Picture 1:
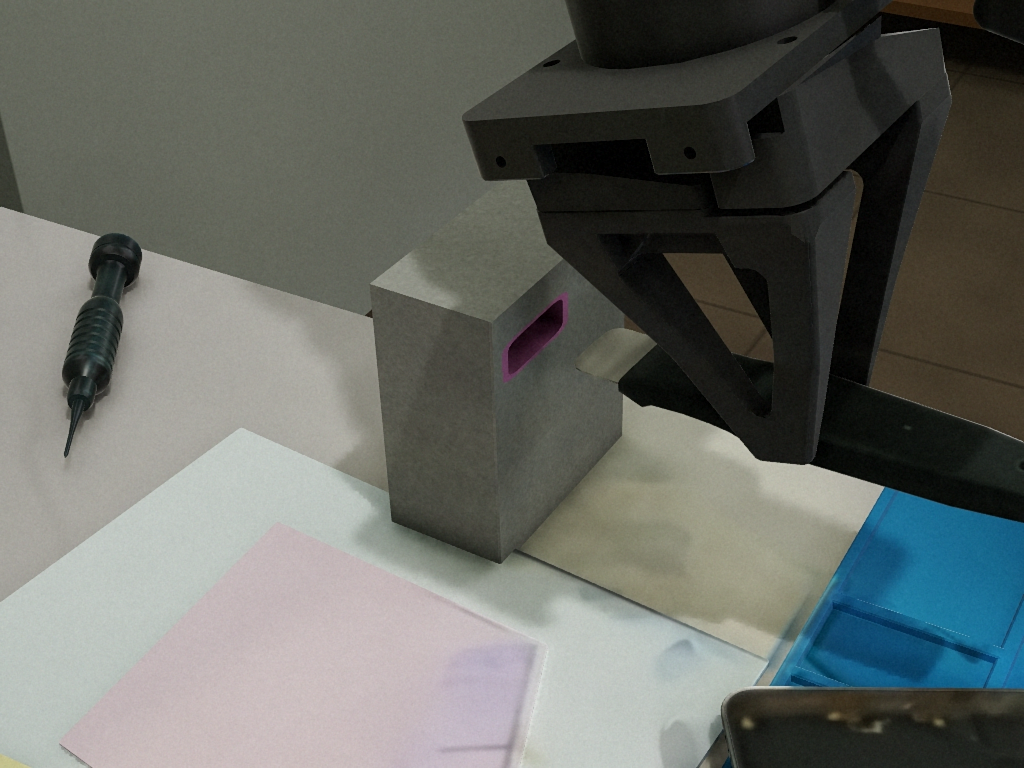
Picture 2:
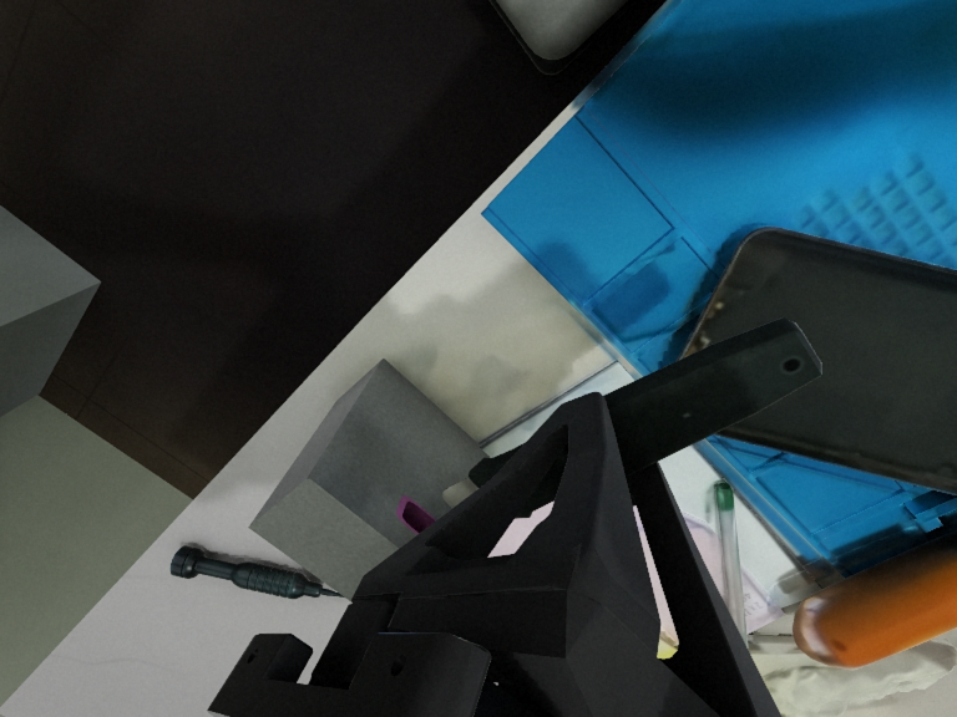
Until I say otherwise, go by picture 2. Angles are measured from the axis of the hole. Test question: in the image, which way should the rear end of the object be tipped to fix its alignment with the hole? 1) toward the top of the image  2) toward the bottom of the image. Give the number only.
1
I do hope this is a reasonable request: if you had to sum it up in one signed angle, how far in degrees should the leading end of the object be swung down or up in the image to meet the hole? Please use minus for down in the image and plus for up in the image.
-6°
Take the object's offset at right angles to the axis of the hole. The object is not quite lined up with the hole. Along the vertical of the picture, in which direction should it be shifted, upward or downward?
Downward
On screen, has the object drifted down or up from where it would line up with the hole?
Up
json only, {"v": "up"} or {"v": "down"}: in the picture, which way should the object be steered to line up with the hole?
{"v": "down"}
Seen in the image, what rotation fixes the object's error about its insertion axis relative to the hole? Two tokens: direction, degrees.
clockwise 2
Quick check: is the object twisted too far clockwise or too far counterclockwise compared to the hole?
counterclockwise
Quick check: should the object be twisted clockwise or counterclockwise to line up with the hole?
clockwise
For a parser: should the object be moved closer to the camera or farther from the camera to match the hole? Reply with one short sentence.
It should be moved farther from the camera.
